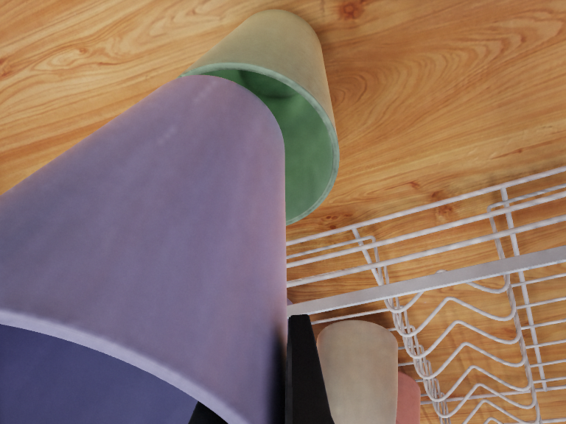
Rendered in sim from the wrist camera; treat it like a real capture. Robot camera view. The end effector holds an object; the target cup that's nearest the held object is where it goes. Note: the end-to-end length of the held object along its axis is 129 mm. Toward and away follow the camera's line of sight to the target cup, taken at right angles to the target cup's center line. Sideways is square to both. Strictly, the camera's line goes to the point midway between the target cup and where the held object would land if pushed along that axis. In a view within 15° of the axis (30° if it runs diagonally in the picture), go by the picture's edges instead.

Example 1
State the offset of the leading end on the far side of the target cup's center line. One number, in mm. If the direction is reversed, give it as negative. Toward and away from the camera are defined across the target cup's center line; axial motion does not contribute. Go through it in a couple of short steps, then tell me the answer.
Leading end at (211, 145), target cup at (241, 158)
Gap along the axis ≈ 13.2 mm
Pushed straight in, it lands at (218, 130)
Its miss has a component of 17.0 px closer to the camera
Scale that way ≈ 1.9 px/mm
Offset = 17.0 / 1.9 = 8.9 mm
Final answer: -8.9
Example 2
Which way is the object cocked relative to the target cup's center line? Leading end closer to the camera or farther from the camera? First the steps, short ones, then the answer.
Leading end at (211, 145)
50 mm back along its center line: (176, 217)
If it were straight, that would be at (175, 223)
The difference has a component of 5.9 px closer to the camera
At about 2.21 px/mm, that's 5.9 / 2.21 = 2.7 mm
Its rear end leans asin(2.7 / 50) = 3° that way, so its leading end points farther from the camera
Final answer: farther
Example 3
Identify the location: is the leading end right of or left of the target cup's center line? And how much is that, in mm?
left, 13.6 mm
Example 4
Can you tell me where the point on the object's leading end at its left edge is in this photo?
(141, 116)
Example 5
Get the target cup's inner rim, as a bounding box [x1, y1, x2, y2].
[151, 70, 332, 227]
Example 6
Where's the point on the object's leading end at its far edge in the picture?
(191, 199)
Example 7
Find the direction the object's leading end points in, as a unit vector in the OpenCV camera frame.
[0.10, -0.58, 0.81]
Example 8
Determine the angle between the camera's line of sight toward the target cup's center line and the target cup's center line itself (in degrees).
34°
